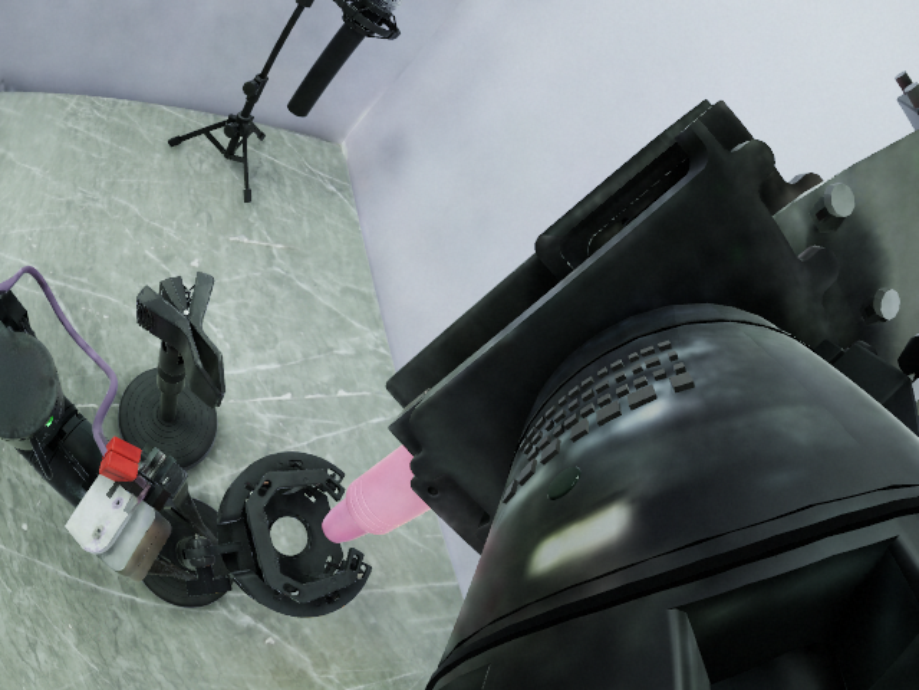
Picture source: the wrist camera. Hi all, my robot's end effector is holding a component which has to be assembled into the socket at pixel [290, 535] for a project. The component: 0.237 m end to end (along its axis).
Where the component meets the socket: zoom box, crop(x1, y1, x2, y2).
crop(230, 450, 410, 630)
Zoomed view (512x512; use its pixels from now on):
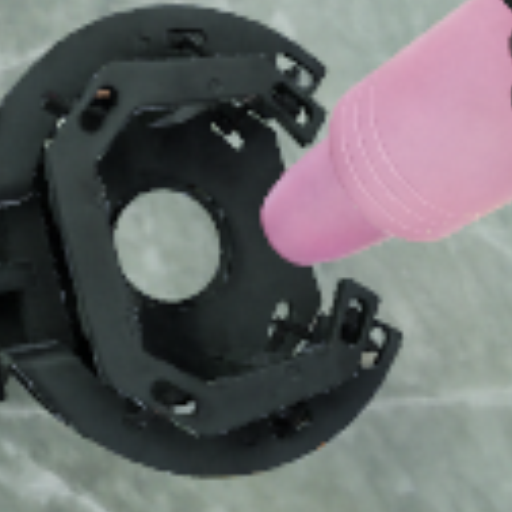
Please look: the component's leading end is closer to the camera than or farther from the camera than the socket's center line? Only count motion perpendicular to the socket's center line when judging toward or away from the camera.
Farther
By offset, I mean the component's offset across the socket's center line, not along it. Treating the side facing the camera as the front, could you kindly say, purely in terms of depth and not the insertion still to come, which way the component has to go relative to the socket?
Toward the front
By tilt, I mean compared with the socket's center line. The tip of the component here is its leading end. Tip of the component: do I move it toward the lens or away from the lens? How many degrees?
Away from the lens, 15°
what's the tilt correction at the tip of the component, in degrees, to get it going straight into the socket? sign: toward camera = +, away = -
-15°
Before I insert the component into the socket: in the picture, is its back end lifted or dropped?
Lifted
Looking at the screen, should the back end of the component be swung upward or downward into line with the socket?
downward
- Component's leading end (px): (293, 228)
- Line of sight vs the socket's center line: 17°
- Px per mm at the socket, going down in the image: 4.1
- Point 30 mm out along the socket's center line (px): (209, 239)
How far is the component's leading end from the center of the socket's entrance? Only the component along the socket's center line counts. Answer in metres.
Hard to tell from this far: roughly 0.0330 to 0.0630 m. A closer look would help.
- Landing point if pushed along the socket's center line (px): (204, 240)
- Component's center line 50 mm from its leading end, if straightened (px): (408, 209)
